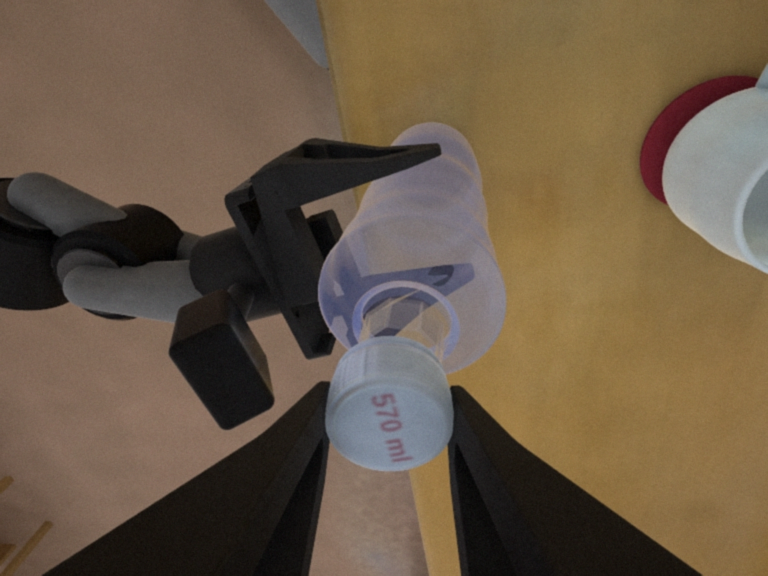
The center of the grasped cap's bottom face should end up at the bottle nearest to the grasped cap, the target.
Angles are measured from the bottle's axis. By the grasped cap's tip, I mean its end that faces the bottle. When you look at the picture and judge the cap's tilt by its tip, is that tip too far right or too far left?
The tip is too far left.

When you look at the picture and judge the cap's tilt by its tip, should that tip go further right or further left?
The tip should go further right.

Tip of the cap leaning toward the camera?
No

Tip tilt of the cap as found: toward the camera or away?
As found, the tip is tilted 4° away from the camera.

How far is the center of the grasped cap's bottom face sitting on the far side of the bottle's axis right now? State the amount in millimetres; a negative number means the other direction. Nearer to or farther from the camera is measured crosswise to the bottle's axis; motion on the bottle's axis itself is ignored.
0.3

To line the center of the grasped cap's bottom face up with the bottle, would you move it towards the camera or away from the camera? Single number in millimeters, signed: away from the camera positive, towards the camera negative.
-0.3
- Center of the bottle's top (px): (399, 360)
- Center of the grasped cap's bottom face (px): (389, 381)
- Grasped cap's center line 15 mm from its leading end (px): (389, 419)
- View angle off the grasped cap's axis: 40°
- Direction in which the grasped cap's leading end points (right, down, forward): [0.02, -0.46, 0.89]
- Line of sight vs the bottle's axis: 40°
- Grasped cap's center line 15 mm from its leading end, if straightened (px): (382, 420)
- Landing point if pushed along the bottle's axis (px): (393, 359)
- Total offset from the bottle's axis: 1.8 mm
